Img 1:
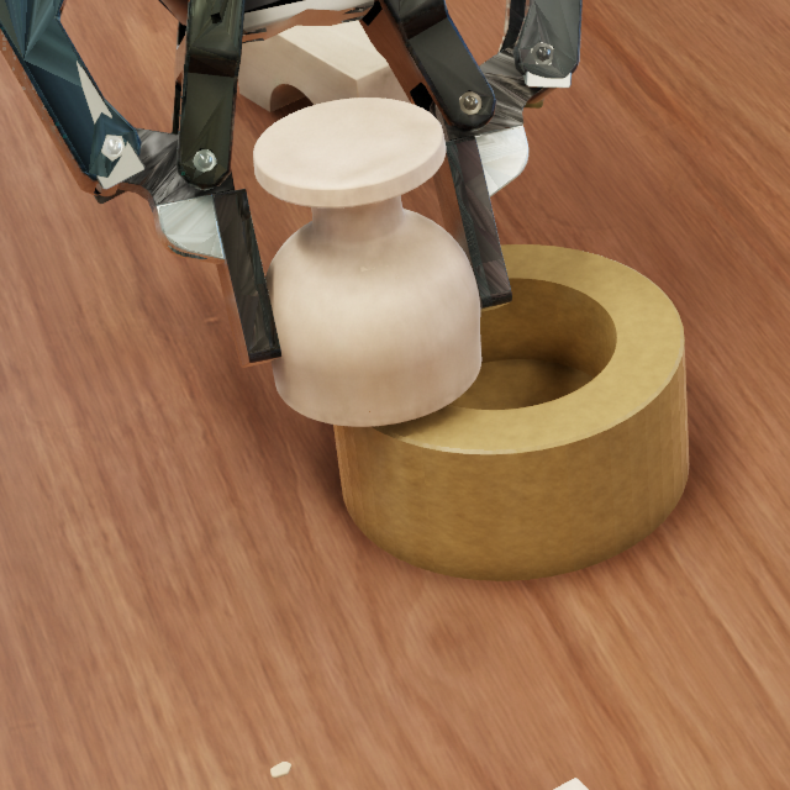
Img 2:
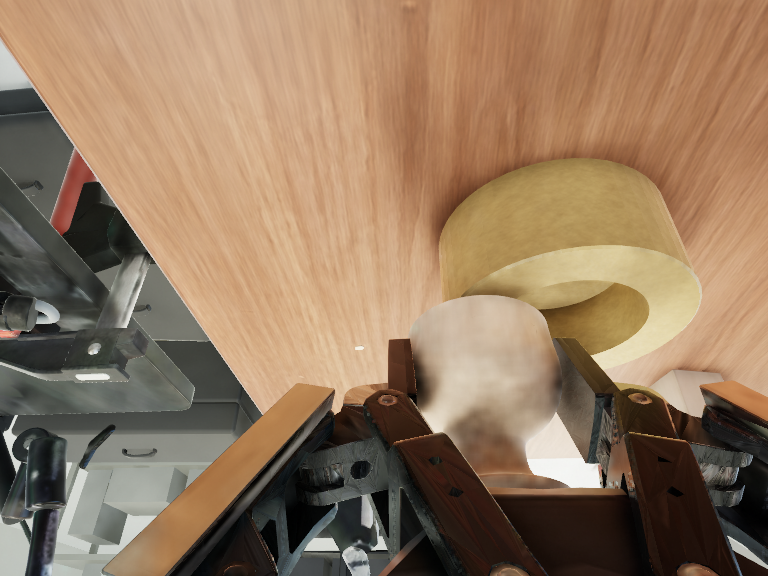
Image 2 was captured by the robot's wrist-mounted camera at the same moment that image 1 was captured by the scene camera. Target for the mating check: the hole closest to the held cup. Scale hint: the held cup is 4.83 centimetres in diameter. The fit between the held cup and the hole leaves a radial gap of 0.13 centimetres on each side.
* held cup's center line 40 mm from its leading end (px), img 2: (490, 453)
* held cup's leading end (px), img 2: (476, 336)

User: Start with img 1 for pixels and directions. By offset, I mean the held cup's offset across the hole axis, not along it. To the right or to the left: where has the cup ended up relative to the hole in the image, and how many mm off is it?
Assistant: To the left, 28.5 mm

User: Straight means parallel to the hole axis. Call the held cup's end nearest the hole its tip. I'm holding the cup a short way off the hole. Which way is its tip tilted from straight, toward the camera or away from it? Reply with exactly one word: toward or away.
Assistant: toward

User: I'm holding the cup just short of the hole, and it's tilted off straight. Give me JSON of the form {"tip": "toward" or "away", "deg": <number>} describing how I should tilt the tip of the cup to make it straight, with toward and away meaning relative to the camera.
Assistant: {"tip": "away", "deg": 3.1}
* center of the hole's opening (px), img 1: (503, 342)
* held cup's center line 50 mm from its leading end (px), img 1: (351, 172)

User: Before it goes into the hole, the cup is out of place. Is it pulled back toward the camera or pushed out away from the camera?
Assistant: Pulled back

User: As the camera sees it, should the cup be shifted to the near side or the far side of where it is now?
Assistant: the far side
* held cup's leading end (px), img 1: (378, 369)
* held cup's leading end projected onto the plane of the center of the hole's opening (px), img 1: (379, 378)
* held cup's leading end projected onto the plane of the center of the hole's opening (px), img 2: (475, 330)
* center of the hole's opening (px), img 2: (566, 325)
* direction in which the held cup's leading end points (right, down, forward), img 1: [0.11, 0.83, 0.54]
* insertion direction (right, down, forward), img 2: [0.01, -0.81, 0.58]
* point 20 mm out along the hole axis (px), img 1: (497, 268)

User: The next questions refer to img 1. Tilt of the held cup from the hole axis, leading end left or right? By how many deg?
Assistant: right, 0.8°

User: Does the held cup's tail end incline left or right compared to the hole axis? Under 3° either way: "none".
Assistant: none
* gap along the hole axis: 2.5 mm
